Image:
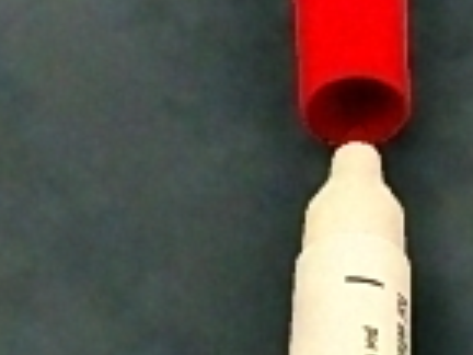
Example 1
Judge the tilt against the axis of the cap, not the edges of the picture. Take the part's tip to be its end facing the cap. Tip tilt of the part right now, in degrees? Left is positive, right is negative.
-3°
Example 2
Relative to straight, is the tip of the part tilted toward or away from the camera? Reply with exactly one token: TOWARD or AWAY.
AWAY
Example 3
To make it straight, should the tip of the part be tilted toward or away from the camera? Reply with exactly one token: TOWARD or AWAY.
TOWARD
